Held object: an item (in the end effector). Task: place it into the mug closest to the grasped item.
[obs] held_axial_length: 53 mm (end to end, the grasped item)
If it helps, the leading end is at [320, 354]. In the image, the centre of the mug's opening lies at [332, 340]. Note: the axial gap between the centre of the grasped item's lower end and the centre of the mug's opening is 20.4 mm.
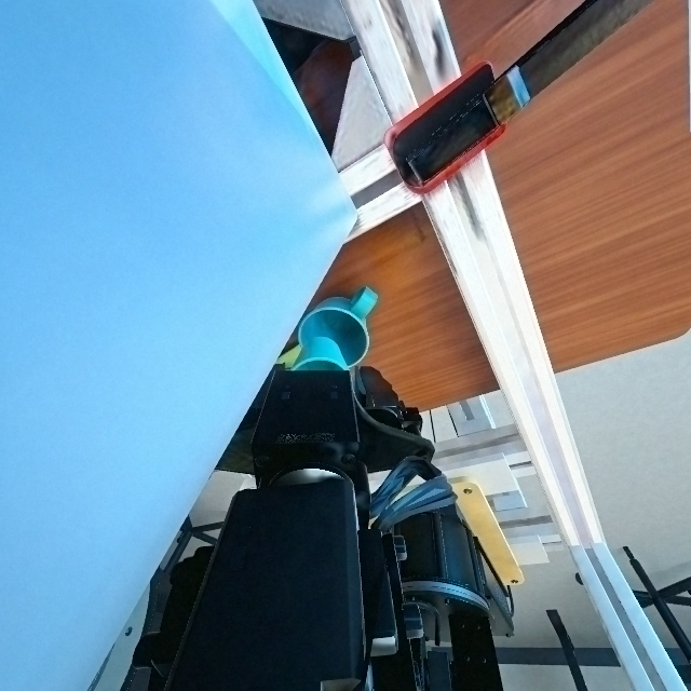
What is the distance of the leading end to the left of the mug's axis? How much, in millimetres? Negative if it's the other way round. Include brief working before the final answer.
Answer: Leading end at [320, 354], mug at [332, 340]
Gap along the axis ≈ 20.4 mm
Pushed straight in, it lands at [325, 340]
Its miss has a component of 6.5 px to the left
Scale that way ≈ 1.23 px/mm
Offset = 6.5 / 1.23 = 5.3 mm
Final answer: 5.3
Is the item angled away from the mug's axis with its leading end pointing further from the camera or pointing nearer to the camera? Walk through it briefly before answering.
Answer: If it were straight, the item would be seen about 35° from end-on
It's seen about 23° from end-on
Its rear end leans 35 - 23 = 12° nearer to the camera, so its leading end points further from the camera
Final answer: further
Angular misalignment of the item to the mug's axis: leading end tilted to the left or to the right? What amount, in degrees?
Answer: left, 7°
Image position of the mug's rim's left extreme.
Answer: [300, 329]
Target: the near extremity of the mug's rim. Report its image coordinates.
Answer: [343, 312]
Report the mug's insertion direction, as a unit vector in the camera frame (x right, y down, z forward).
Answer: [0.13, -0.52, 0.84]
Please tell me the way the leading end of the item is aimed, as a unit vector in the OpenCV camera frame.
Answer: [-0.07, -0.37, 0.93]
